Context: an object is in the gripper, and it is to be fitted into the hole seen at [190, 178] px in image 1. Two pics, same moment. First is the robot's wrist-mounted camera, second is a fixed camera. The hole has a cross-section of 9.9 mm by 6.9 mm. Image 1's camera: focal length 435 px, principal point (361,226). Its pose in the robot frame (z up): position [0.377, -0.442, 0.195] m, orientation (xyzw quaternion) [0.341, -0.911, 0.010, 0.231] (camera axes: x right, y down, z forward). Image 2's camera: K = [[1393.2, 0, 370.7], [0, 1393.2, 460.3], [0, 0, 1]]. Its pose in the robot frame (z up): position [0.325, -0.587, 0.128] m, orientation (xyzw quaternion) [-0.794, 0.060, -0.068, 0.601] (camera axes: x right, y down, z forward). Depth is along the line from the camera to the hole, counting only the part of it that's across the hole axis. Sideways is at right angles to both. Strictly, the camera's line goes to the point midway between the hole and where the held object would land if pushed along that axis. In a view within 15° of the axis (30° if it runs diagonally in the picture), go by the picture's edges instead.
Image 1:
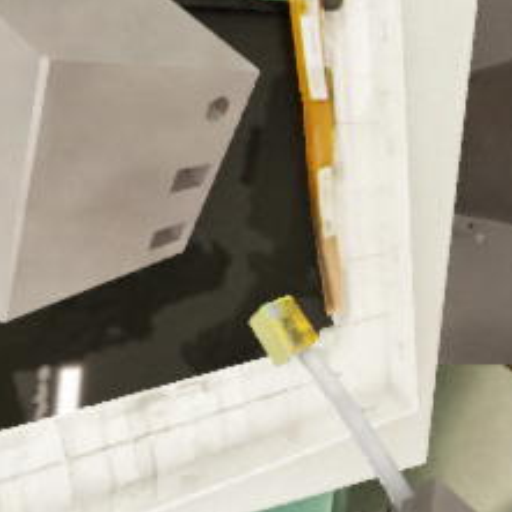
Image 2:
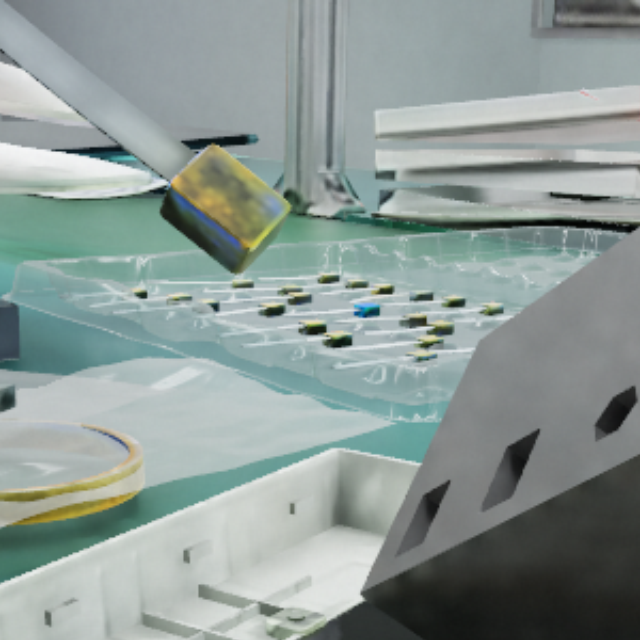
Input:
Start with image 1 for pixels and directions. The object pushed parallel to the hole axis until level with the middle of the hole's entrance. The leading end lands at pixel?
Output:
(155,199)

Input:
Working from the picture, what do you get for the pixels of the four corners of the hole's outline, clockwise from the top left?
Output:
(177,170), (211,163), (202,185), (168,193)

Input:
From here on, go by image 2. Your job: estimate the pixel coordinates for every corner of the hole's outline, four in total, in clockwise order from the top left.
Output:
(507,446), (542,426), (512,497), (477,515)

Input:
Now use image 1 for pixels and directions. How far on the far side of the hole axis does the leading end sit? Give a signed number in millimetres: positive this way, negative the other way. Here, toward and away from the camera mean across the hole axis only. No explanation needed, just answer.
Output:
-3.5

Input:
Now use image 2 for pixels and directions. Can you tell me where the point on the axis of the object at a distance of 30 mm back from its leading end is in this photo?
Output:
(52,69)

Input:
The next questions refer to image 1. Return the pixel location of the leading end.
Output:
(269,306)

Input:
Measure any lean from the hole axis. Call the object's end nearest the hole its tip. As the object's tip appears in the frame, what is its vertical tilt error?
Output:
Tip tilted up

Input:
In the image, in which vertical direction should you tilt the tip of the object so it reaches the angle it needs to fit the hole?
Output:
Down

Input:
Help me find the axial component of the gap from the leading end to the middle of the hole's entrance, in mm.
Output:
35.5 mm

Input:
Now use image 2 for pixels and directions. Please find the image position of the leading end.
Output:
(266,242)

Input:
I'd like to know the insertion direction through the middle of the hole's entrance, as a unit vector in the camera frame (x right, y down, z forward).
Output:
[0.79, 0.56, 0.25]

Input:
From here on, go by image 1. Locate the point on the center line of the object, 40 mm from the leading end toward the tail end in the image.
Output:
(383,488)

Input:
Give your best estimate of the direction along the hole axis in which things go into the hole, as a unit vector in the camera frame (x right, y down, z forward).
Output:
[-0.75, -0.63, 0.19]

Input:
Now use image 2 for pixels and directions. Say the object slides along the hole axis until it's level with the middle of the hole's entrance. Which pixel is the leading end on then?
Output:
(514,425)

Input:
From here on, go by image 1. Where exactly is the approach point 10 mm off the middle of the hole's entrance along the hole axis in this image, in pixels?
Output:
(220,205)

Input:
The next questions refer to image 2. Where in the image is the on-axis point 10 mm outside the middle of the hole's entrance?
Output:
(439,419)

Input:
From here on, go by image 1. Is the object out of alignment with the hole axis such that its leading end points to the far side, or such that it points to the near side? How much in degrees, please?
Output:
Far side, 1.1 degrees

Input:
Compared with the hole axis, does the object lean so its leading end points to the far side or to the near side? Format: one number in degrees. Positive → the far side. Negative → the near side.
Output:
1.1

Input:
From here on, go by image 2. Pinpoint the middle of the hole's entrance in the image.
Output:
(509,471)
